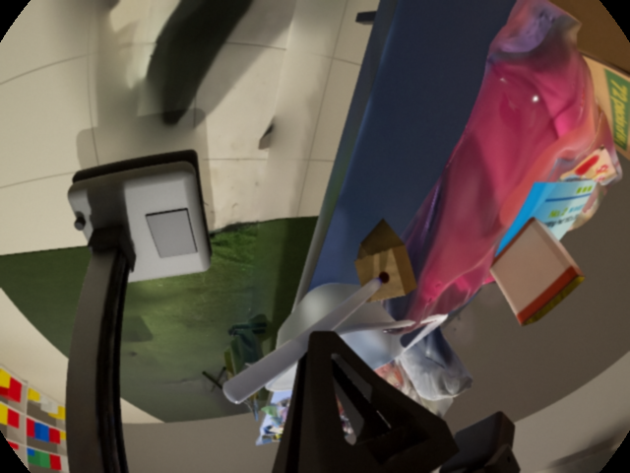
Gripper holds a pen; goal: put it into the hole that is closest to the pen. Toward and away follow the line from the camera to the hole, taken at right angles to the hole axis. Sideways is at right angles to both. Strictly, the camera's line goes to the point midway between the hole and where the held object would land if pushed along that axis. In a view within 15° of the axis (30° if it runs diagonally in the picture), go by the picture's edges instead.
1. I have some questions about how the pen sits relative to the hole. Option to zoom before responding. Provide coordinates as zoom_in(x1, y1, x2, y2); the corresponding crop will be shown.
zoom_in(330, 230, 430, 330)
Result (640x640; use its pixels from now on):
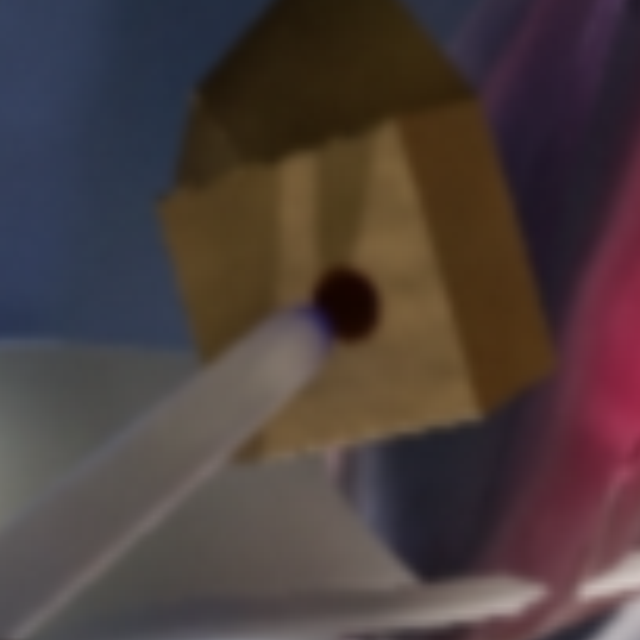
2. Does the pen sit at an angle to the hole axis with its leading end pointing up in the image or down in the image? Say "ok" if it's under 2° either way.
up
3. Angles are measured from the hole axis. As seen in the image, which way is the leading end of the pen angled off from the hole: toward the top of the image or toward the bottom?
top
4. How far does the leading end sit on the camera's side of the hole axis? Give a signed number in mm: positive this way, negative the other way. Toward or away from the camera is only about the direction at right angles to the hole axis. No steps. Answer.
-4.8
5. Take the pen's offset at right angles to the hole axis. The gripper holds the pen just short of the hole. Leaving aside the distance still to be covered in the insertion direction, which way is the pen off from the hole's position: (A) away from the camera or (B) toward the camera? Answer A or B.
A
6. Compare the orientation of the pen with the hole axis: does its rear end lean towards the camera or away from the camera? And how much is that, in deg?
towards, 4.7°
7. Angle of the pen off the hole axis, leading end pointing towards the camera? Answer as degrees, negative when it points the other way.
-4.7
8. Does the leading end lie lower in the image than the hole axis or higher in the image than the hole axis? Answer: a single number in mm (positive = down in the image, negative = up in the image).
+1.1
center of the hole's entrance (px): (346, 305)
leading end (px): (309, 329)
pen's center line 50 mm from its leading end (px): (121, 491)
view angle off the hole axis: 31.4°
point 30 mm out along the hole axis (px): (214, 358)
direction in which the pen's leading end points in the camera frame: [0.58, -0.18, 0.79]
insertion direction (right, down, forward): [0.70, -0.07, 0.71]
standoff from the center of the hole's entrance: 2.3 mm
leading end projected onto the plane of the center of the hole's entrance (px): (319, 325)
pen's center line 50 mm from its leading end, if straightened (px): (60, 429)
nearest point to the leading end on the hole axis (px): (337, 308)
